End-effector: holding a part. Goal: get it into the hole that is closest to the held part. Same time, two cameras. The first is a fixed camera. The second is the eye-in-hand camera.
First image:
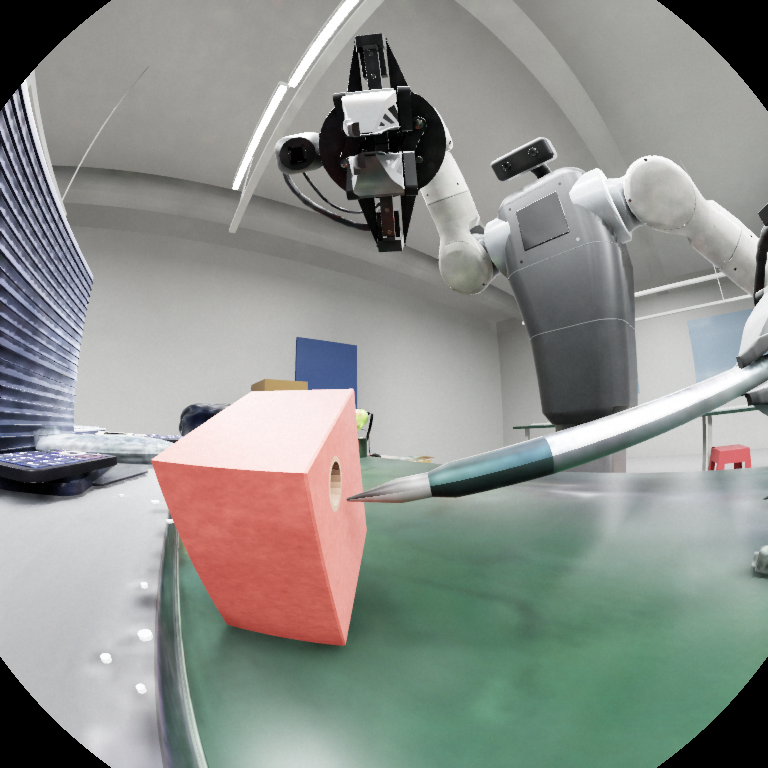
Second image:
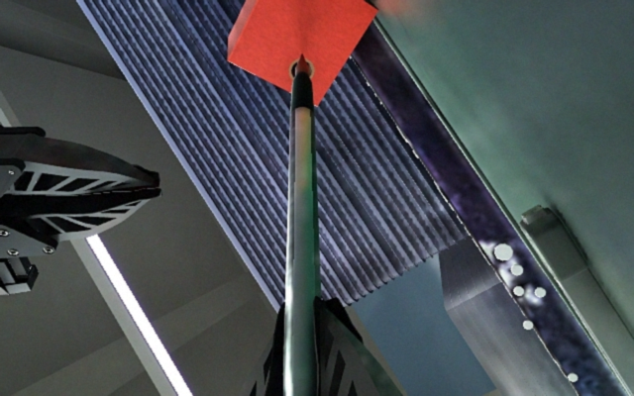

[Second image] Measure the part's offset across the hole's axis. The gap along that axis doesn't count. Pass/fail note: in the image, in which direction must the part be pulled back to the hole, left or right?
Left
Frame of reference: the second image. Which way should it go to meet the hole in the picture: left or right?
Left
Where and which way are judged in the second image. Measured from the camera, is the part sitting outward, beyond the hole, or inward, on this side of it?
Inward
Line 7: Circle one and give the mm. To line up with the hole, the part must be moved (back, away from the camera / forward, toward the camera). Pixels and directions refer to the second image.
Back, away from the camera, 8.9 mm
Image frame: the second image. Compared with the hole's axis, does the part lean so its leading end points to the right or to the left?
right
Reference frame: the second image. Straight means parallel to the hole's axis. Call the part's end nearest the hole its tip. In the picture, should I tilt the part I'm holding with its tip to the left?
Yes
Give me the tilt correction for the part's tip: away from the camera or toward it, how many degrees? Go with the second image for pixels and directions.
Away from the camera, 7°
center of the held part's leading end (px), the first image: (347, 499)
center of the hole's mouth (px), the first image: (335, 483)
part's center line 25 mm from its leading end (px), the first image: (439, 482)
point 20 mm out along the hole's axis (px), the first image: (418, 483)
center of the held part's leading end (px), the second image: (302, 54)
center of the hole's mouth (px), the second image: (301, 71)
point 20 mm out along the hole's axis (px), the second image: (306, 86)
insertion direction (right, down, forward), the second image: [-0.15, -0.61, 0.78]
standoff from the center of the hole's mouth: 1.1 mm
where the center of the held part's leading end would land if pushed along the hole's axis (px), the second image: (301, 53)
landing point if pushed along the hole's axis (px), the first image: (342, 499)
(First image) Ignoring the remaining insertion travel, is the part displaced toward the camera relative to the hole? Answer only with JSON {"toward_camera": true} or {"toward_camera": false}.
{"toward_camera": false}
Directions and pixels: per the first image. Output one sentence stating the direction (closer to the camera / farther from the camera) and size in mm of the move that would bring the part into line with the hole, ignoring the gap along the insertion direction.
Move it 8.4 mm closer to the camera.
